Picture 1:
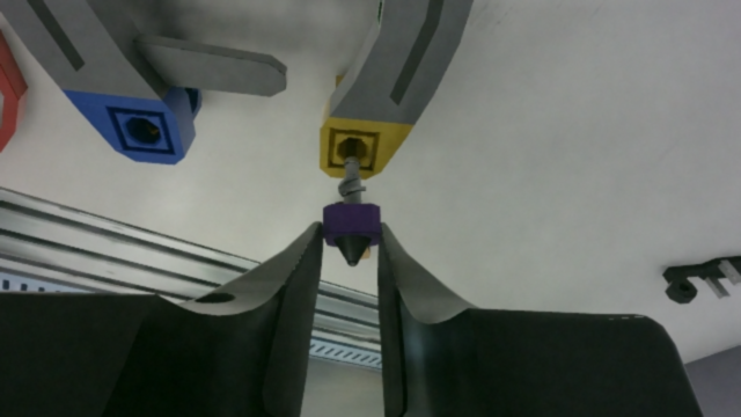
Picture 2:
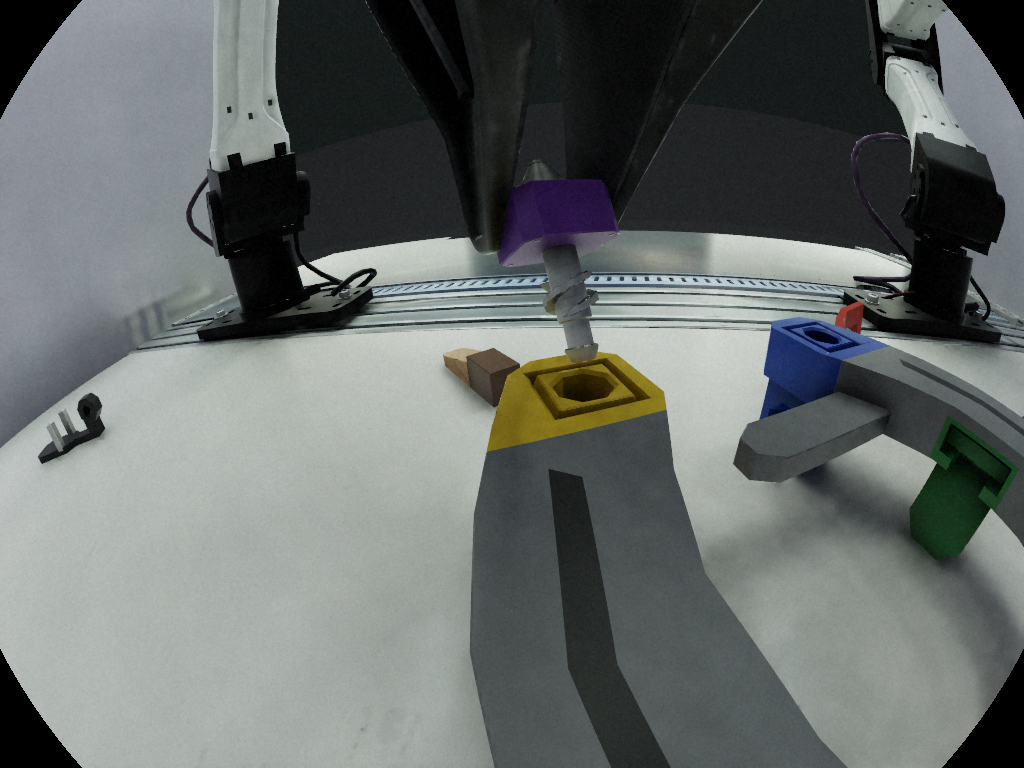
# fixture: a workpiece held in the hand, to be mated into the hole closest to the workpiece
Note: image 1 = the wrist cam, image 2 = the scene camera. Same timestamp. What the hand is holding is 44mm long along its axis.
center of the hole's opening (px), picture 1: [352, 151]
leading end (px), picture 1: [352, 159]
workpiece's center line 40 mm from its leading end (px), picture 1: [352, 255]
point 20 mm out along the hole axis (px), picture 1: [353, 183]
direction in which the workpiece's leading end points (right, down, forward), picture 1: [-0.02, -0.94, 0.34]
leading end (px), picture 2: [584, 360]
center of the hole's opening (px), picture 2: [583, 384]
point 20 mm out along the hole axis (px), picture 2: [582, 289]
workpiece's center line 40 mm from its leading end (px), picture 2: [539, 177]
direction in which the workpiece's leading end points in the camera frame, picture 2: [0.22, 0.97, 0.07]
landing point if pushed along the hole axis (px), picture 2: [584, 383]
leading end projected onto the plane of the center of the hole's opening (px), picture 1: [352, 151]
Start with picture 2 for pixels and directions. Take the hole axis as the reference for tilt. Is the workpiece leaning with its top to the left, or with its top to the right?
Top to the left
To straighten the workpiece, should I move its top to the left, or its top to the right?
Top to the right
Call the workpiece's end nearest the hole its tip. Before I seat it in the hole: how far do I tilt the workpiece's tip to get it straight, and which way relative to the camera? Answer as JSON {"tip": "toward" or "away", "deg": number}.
{"tip": "away", "deg": 22}
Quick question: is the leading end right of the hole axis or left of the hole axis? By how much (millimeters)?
0 mm
